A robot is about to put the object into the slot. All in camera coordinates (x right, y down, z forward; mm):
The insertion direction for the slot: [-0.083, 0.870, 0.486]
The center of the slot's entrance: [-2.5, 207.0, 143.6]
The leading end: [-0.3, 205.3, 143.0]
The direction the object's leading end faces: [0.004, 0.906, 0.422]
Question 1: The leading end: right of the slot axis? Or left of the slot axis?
right

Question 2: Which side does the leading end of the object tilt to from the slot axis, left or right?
right

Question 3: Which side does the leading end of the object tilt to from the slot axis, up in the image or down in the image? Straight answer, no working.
down
